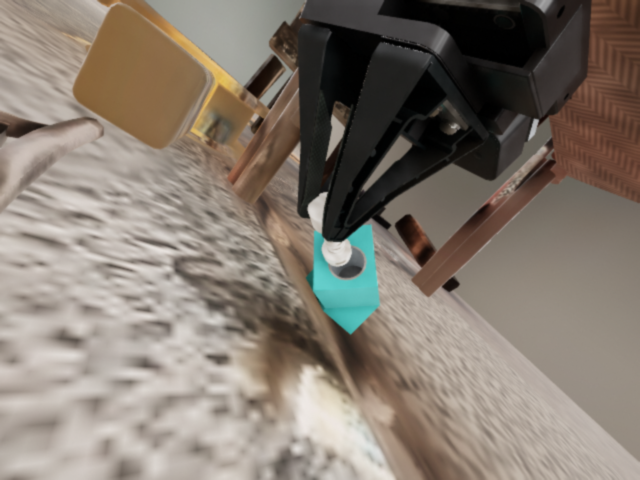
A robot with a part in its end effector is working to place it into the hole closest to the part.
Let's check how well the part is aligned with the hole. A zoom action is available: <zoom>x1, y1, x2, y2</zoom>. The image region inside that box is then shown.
<zoom>290, 220, 390, 320</zoom>
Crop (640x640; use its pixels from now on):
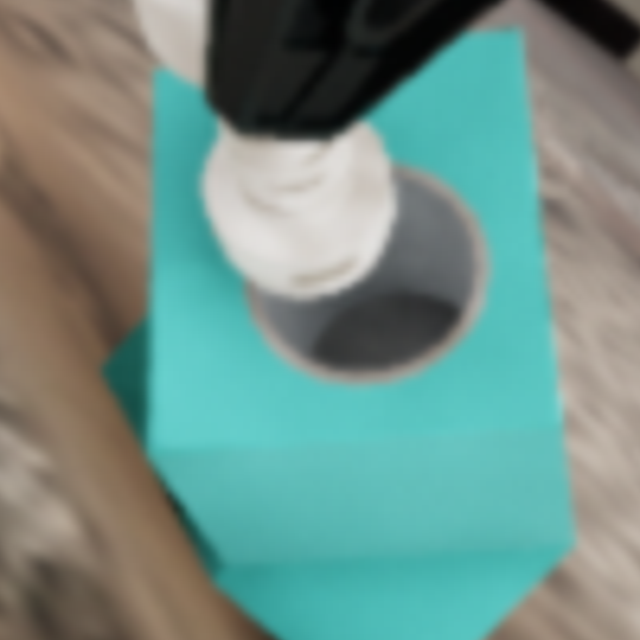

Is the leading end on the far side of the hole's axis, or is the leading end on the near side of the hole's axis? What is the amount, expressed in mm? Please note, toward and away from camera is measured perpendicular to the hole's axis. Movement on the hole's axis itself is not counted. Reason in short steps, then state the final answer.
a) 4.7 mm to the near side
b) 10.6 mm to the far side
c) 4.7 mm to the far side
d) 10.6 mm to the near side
Leading end at [307, 225], hole at [365, 269]
Gap along the axis ≈ 4.4 mm
Pushed straight in, it lands at [314, 244]
Its miss has a component of 40.1 px to the far side
Scale that way ≈ 8.54 px/mm
Offset = 40.1 / 8.54 = 4.7 mm
Answer: c

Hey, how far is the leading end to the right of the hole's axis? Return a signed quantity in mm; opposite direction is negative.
-4.2
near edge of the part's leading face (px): [330, 295]
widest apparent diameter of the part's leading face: 164 px
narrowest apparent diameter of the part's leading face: 143 px
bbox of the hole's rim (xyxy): [256, 171, 477, 374]
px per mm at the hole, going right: 9.6
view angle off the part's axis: 29 degrees
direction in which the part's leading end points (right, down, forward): [0.17, 0.52, 0.84]
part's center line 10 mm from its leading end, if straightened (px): [291, 180]
